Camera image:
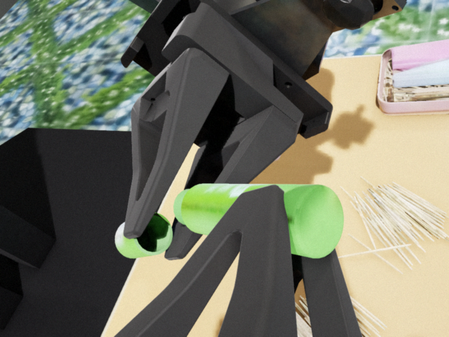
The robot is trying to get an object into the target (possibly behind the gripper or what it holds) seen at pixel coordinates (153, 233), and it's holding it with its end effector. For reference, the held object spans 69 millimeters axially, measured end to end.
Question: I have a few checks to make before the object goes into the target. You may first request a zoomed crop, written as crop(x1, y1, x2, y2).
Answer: crop(120, 140, 270, 290)
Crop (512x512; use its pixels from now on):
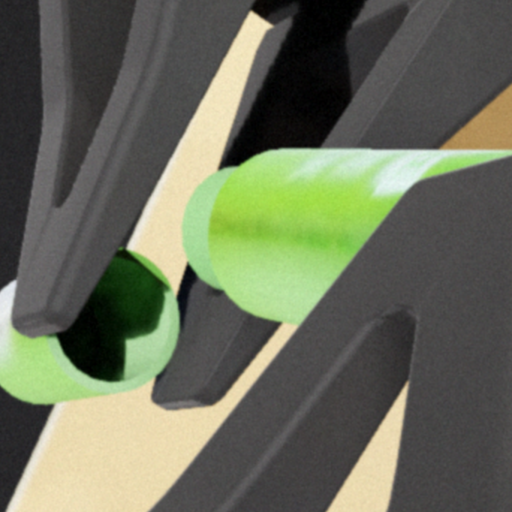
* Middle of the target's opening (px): [113, 318]
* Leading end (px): [237, 228]
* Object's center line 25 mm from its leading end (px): [358, 241]
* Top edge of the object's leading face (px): [225, 167]
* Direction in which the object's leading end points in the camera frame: [-0.57, 0.03, 0.82]
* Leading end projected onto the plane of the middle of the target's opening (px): [143, 260]

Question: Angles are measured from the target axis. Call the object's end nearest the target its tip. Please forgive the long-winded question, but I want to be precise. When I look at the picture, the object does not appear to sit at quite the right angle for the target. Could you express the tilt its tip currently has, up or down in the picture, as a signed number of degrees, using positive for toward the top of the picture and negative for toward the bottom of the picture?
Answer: +12°

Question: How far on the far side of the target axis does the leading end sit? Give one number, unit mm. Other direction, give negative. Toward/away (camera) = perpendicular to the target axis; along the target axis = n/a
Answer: 6

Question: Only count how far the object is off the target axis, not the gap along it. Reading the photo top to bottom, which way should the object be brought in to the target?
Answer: Toward the bottom

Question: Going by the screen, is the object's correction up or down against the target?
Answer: The correction is down on the screen.

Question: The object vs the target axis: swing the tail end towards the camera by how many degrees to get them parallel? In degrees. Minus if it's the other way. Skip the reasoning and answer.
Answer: -3
